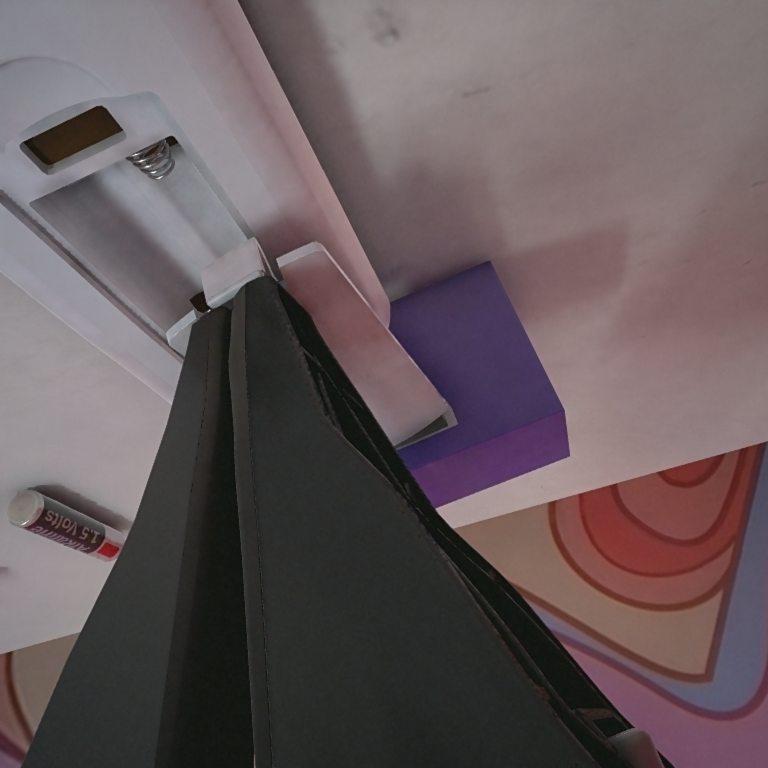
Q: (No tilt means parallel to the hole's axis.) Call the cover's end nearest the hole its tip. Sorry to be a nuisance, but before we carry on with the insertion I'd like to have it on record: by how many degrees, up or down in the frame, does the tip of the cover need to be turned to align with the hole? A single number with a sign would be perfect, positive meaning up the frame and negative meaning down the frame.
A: -2°
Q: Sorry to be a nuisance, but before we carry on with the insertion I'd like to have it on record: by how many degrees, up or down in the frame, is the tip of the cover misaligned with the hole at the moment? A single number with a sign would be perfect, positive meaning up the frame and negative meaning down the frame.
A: +2°
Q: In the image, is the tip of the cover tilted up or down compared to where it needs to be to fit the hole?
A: up
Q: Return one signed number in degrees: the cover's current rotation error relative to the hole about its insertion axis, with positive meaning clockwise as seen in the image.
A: -5
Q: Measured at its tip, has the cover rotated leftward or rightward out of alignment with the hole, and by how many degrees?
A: Rightward, 5°
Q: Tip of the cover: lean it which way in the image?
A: Left
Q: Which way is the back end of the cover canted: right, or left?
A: It's canted left.
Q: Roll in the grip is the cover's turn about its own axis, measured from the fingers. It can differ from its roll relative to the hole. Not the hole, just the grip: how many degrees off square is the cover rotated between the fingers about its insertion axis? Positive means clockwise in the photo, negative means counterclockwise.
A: -2°
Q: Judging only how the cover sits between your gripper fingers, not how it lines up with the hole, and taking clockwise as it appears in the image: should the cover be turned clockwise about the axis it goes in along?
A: Yes
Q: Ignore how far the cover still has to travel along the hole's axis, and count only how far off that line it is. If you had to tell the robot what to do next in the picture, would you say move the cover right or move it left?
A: I'd say move it left.
